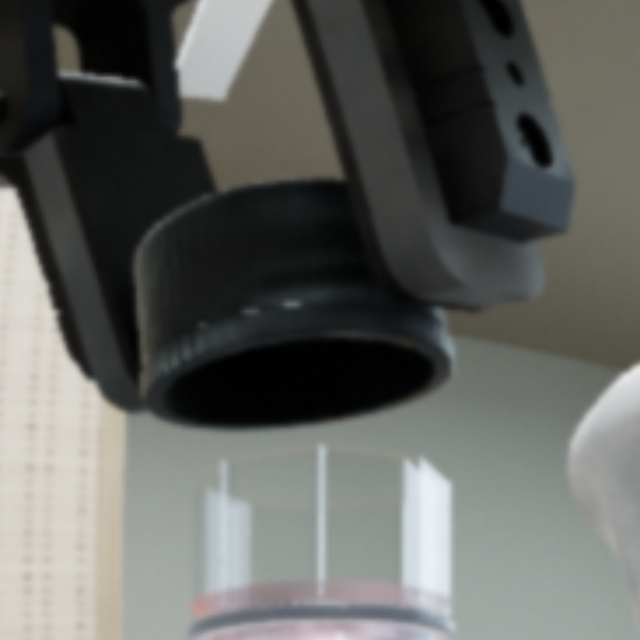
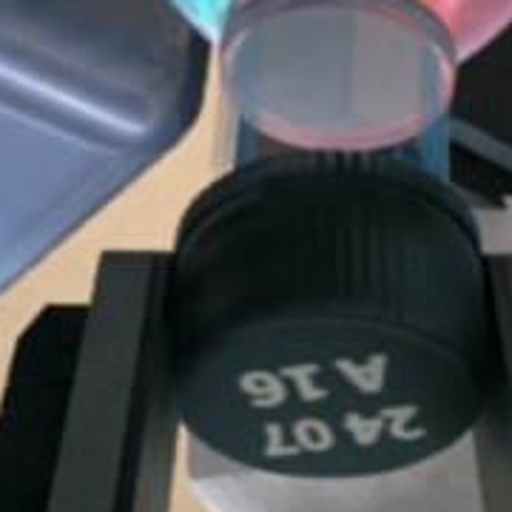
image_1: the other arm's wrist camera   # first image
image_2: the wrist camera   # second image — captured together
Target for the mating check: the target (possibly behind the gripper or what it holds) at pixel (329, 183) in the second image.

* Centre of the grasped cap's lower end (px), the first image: (299, 385)
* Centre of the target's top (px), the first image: (321, 481)
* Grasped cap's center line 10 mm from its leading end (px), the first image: (289, 304)
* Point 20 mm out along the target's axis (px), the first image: (324, 318)
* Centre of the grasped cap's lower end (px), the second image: (327, 250)
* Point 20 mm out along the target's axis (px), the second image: (318, 348)
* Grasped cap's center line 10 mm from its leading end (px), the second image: (328, 330)
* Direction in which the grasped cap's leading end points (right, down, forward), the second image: [0.00, -0.78, 0.63]
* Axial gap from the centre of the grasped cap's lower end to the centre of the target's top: 10.5 mm
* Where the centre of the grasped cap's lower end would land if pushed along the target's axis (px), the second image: (333, 165)
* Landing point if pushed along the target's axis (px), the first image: (297, 475)
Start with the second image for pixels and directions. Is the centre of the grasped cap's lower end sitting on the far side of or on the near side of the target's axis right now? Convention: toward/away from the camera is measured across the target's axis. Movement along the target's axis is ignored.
Near side
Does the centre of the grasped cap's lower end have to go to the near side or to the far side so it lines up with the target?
Far side
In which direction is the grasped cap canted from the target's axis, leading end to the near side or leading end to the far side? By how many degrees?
6° to the far side
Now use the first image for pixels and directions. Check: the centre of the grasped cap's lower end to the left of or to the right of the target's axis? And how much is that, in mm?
2.4 mm left
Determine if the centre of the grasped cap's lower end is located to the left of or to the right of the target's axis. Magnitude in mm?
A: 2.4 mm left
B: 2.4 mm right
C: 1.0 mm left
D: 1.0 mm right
A
